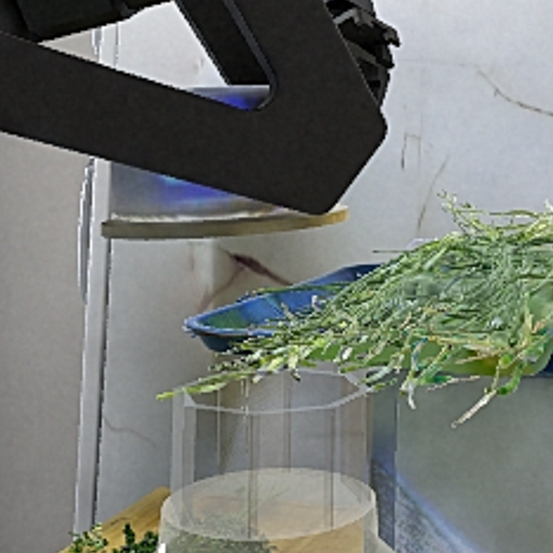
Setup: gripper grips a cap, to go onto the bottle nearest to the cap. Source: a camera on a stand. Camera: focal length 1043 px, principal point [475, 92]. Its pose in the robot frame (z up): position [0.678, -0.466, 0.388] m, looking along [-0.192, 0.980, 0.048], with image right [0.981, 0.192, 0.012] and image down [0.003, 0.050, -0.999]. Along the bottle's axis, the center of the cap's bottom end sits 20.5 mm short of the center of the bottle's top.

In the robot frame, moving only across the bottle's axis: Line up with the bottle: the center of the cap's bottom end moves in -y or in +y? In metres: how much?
-y, 0.005 m
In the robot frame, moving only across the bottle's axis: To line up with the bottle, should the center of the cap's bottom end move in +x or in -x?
+x
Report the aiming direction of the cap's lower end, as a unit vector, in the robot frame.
[0.06, 0.03, -1.00]
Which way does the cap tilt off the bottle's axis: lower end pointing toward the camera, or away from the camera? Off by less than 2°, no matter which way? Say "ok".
ok
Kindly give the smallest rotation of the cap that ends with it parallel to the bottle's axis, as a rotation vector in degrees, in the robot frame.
[-2, 3, 0]
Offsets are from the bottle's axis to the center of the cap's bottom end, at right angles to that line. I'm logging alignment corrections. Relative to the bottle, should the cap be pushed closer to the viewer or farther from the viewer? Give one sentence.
It should be pushed closer to the viewer.
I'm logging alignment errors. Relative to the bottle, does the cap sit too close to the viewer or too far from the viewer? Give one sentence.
It sits too far from the viewer.
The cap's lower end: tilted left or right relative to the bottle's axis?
right
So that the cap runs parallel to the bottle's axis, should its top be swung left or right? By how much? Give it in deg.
right, 4°
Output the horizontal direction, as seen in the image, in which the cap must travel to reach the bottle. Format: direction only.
right
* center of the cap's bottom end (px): [228, 225]
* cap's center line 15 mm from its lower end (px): [223, 115]
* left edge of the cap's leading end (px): [101, 233]
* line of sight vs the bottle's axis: 77°
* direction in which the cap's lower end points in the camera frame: [0.05, 1.00, -0.03]
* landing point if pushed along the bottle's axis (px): [224, 377]
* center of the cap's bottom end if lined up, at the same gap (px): [276, 229]
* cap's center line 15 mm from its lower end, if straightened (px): [230, 115]
